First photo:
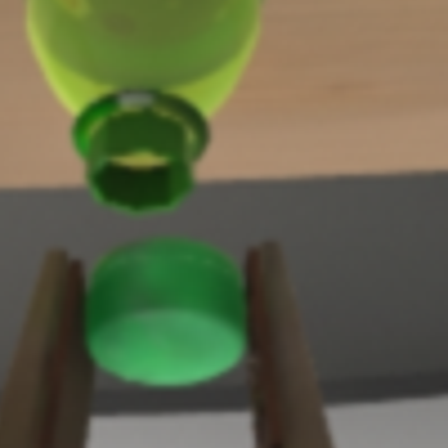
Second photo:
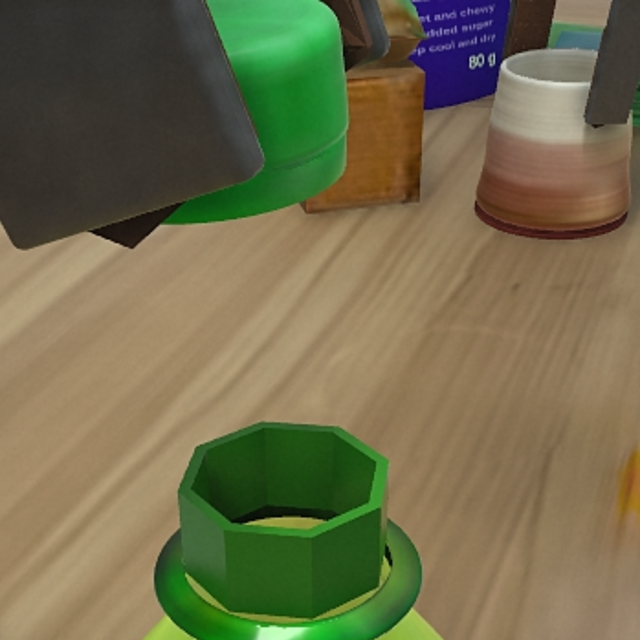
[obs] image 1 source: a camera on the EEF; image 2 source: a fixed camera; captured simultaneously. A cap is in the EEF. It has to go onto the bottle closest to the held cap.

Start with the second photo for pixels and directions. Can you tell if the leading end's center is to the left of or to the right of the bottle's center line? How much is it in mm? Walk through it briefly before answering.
Leading end at (208, 172), bottle at (285, 474)
Gap along the axis ≈ 32.1 mm
Pushed straight on, it lands at (223, 433)
Its miss has a component of 59.5 px to the left
Scale that way ≈ 8.53 px/mm
Offset = 59.5 / 8.53 = 7.0 mm
Answer: 7.0 mm left
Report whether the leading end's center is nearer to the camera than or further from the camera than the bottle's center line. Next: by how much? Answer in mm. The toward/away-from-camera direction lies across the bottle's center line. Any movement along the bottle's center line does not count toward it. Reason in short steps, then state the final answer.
The second photo: leading end at (208, 172), bottle at (285, 474)
The first photo: leading end at (166, 282), bottle at (140, 183)
Let g be the gap along the axis, d the offset away from the second photo's camera, and s the offset to the right in the second photo
s ≈ -7.0 mm
In the second photo it looks 32.1 mm out along the axis: 0.84 g + 0.55 d + 0.02 s = 32.1
In the first photo it looks 5.2 mm across the axis (right is positive): 0.88 d + 0.47 s = 5.2
Solving: g = 32.1 mm, d = 9.6 mm
Answer: 9.6 mm further
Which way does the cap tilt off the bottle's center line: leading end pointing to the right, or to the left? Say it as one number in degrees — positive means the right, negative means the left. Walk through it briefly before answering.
Leading end at (208, 172)
10 mm back along its center line: (196, 75)
If it were straight, that would be at (202, 75)
The difference has a component of 5.9 px to the left
At about 9.95 px/mm, that's 5.9 / 9.95 = 0.6 mm
Its tail end leans asin(0.6 / 10) = 3° that way, so its leading end points to the right
Answer: 3
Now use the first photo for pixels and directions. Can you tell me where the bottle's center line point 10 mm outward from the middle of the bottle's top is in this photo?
(140, 219)
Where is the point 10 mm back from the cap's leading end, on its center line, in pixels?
(166, 327)
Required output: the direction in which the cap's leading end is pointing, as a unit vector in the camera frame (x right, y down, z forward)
[-0.02, -0.73, 0.69]
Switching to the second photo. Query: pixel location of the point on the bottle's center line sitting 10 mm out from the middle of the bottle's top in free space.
(283, 398)
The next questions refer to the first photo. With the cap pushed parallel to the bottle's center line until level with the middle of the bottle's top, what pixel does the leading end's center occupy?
(165, 153)
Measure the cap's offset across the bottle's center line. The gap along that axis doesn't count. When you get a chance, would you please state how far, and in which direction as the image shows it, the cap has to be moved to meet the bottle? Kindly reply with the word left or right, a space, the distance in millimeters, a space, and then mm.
left 5.4 mm
